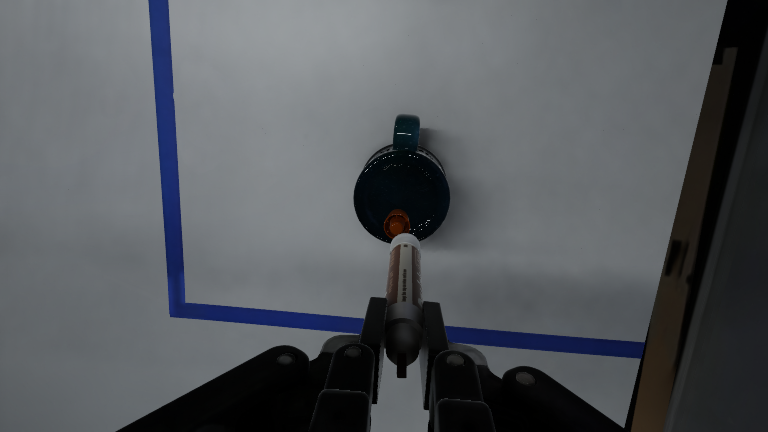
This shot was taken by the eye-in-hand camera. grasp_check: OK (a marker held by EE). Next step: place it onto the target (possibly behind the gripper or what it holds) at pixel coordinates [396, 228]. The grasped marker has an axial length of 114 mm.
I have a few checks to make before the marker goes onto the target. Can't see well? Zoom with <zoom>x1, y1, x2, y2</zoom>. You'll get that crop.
<zoom>350, 190, 450, 290</zoom>
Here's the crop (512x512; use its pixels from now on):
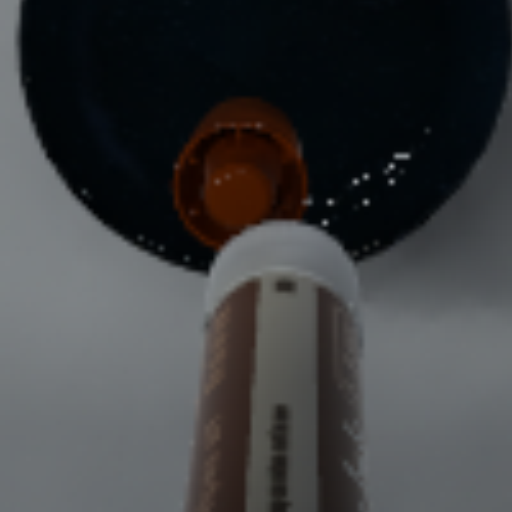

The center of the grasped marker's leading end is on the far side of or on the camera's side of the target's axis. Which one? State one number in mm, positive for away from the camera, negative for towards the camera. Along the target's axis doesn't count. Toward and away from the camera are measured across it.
4.6

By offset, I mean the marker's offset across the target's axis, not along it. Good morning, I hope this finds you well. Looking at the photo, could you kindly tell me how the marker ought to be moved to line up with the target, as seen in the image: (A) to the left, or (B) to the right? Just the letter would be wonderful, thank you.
A

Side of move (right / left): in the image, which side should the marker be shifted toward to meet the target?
Left

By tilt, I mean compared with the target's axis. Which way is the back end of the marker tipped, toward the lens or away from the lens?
Away from the lens
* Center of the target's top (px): [239, 199]
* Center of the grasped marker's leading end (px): [283, 290]
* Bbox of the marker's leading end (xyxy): [208, 220, 358, 360]
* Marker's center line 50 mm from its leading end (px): [278, 486]
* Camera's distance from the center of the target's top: 25.2 cm
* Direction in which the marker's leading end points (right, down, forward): [0.06, -0.29, 0.95]

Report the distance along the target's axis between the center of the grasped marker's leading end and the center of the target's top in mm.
Hard to tell at this size: probably 16 to 42 mm. A closer look would help.
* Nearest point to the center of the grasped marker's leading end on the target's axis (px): [233, 250]
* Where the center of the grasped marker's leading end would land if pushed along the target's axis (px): [284, 236]
